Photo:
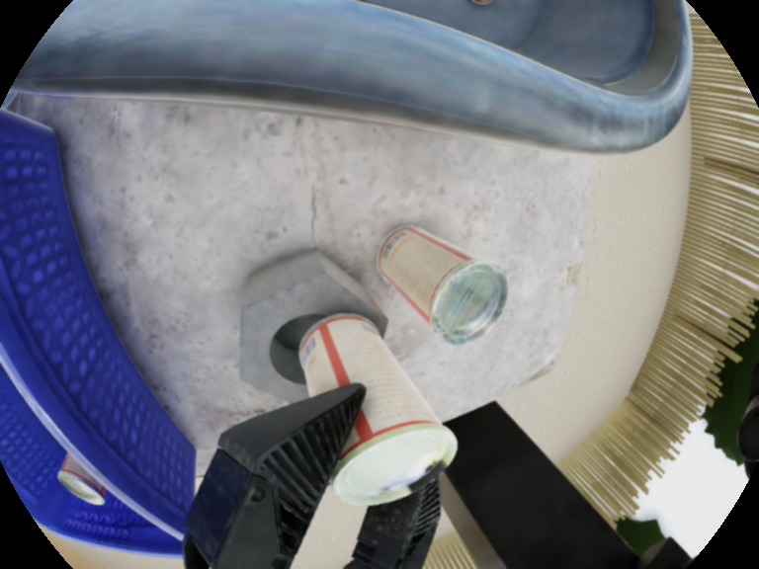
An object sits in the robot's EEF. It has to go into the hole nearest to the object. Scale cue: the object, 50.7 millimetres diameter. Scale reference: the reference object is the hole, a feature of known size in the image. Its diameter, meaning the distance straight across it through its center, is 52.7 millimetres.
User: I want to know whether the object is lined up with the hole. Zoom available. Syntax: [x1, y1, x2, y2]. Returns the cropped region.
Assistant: [220, 250, 500, 530]
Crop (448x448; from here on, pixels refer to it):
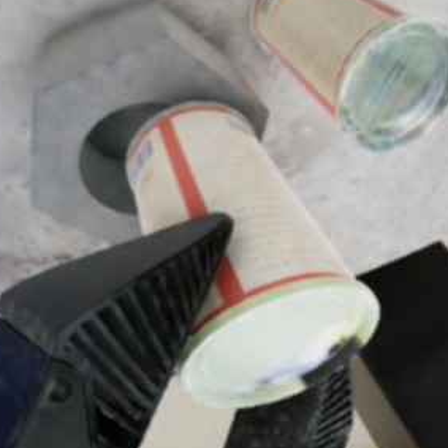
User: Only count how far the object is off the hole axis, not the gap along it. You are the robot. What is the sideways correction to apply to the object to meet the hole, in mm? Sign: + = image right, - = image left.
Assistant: -17 mm
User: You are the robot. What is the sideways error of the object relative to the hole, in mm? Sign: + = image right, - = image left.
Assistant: +17 mm
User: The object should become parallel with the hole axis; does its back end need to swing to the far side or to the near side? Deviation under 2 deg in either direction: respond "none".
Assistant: none
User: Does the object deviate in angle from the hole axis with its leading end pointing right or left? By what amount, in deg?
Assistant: 1 deg left
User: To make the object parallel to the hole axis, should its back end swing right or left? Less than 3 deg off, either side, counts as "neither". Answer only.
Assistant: neither
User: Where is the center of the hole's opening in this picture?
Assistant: [147, 163]
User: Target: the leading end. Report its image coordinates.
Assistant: [193, 160]
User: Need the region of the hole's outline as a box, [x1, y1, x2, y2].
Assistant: [78, 102, 215, 215]
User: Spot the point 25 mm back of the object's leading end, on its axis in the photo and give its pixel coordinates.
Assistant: [211, 201]
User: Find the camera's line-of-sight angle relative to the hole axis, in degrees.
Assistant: 36
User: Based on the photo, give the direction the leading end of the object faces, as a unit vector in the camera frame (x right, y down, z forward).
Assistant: [-0.34, -0.35, 0.87]
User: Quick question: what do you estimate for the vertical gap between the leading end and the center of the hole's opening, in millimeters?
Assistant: 4
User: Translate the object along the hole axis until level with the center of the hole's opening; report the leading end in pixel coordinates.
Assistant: [190, 154]
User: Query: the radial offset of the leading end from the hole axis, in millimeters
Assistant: 17
